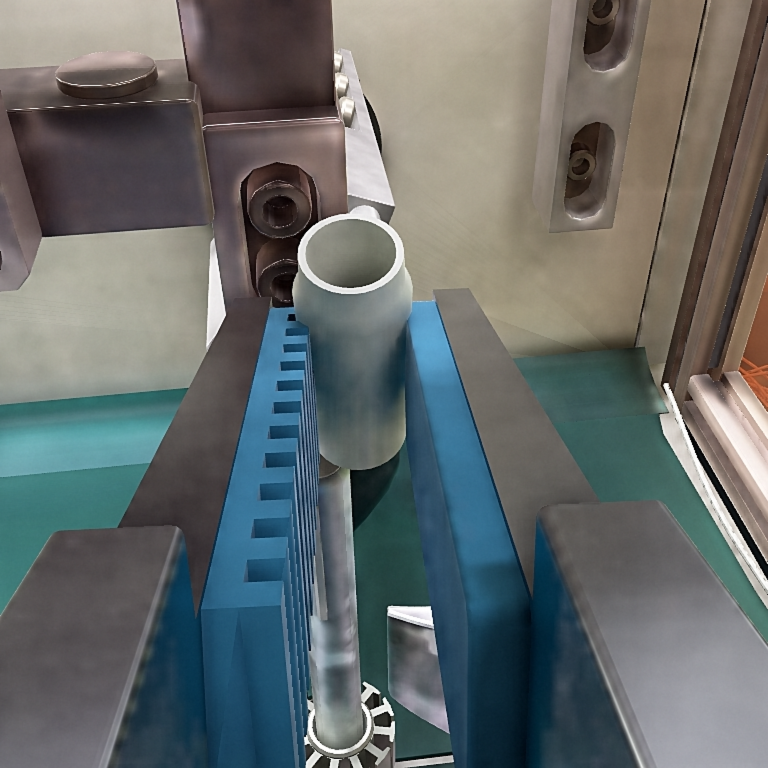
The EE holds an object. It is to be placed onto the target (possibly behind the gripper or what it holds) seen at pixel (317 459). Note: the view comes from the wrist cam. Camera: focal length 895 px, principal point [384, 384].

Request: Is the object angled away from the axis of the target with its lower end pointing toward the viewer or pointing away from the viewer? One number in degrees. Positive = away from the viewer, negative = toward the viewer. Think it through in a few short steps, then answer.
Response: If it were straight, the object would be seen about 48° from end-on
It's seen about 30° from end-on
Its tail end leans 48 - 30 = 18° toward the viewer, so its lower end points away from the viewer
Answer: +18
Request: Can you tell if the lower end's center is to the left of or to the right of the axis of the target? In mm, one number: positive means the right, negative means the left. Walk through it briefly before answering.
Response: Lower end at [358, 429], target at [317, 459]
Gap along the axis ≈ 4.2 mm
Pushed straight on, it lands at [359, 455]
Its miss has a component of 42.4 px to the right
Scale that way ≈ 8.5 px/mm
Offset = 42.4 / 8.5 = 5.0 mm
Answer: +5.0
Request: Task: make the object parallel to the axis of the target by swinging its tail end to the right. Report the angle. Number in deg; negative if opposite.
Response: +1
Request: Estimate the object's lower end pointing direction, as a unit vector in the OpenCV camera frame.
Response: [0.00, 0.54, 0.84]
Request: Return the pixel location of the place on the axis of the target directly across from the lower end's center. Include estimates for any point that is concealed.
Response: [315, 433]
